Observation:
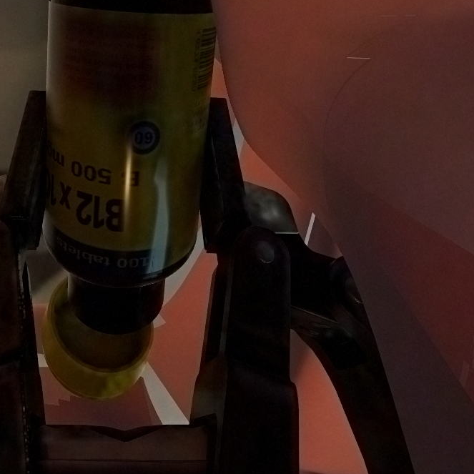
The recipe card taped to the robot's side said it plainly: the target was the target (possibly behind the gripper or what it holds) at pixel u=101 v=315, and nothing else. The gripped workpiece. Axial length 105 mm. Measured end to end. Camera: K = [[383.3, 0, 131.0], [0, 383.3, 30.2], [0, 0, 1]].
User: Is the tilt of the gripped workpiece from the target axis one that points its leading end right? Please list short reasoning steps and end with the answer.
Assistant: Leading end at [116, 289]
50 mm back along its center line: [125, 145]
If it were straight, that would be at [161, 156]
The difference has a component of 38.5 px left
At about 3.34 px/mm, that's 38.5 / 3.34 = 11.5 mm
Its rear end leans asin(11.5 / 50) = 13° that way, so its leading end points right
Answer: Yes
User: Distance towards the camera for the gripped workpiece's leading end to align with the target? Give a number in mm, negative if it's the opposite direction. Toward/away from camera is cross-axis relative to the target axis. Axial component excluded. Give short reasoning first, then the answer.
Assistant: Leading end at [116, 289], target at [101, 315]
Gap along the axis ≈ 22.9 mm
Pushed straight in, it lands at [97, 343]
Its miss has a component of 26.9 px towards the camera
Scale that way ≈ 2.7 px/mm
Offset = 26.9 / 2.7 = 10.0 mm
Answer: -10.0
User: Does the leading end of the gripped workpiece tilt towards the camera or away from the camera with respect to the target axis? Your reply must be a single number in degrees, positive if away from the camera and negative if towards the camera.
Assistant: -1
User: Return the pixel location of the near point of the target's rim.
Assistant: [85, 363]
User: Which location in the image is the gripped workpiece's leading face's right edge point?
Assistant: [163, 301]
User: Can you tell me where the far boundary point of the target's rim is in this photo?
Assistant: [114, 278]
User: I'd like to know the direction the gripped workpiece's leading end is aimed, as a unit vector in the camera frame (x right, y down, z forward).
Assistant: [-0.06, 0.99, 0.15]
